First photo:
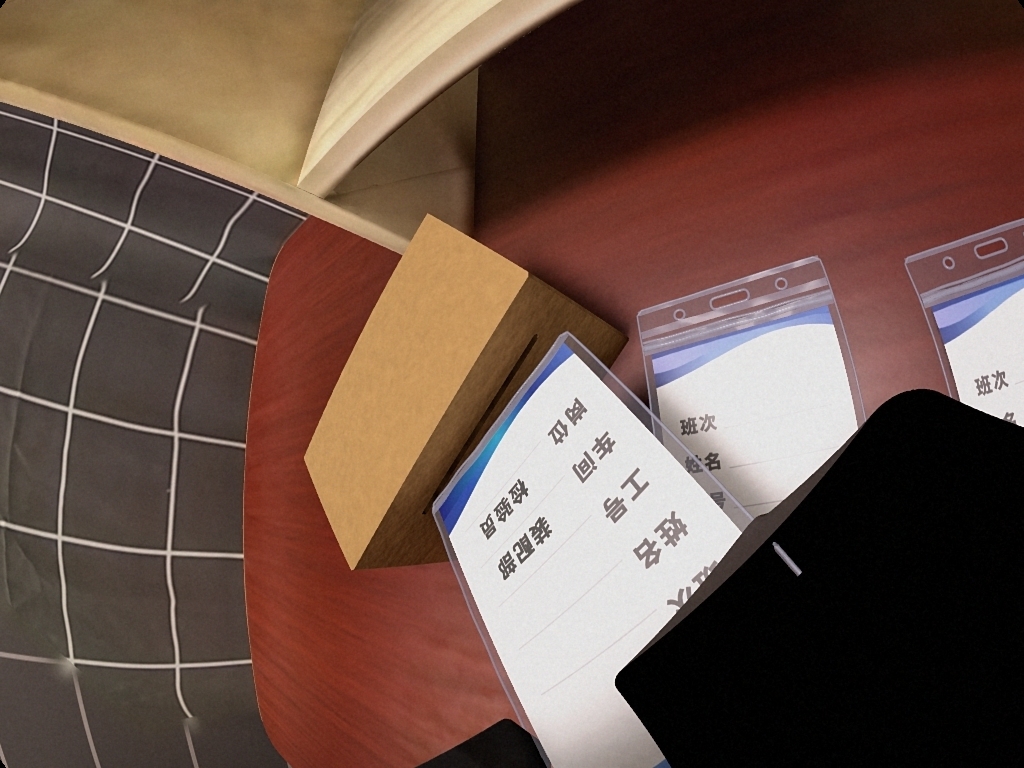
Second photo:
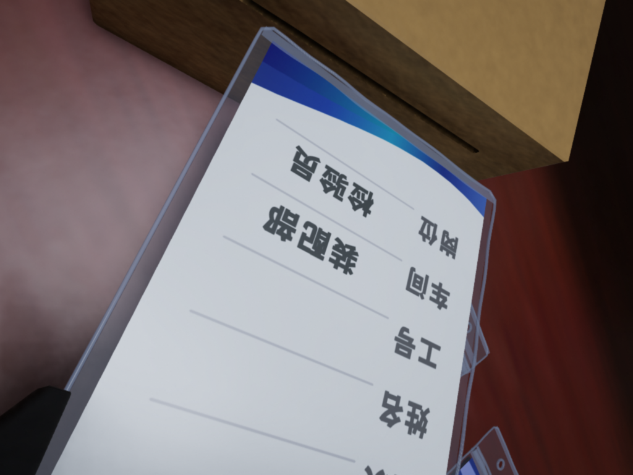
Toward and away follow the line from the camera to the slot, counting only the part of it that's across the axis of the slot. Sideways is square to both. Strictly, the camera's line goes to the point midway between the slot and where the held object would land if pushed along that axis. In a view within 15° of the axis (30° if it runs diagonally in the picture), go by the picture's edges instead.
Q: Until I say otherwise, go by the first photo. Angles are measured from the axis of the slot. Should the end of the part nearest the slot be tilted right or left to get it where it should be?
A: left
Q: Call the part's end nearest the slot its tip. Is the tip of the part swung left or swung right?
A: It's swung right.
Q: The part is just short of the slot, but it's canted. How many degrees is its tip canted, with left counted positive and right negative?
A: -9°
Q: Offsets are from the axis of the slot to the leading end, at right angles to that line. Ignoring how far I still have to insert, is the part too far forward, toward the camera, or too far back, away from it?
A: It's too far forward.
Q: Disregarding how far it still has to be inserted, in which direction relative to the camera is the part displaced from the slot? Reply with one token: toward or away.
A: toward
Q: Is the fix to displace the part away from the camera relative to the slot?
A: Yes
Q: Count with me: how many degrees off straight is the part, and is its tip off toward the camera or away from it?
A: 9 degrees, away from the camera.
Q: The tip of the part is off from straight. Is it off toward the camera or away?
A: away
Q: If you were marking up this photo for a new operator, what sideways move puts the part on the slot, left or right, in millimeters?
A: Left, 5.0 mm
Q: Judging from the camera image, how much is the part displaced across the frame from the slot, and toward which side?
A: 5.0 mm toward the right
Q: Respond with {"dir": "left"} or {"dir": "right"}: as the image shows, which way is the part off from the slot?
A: {"dir": "right"}
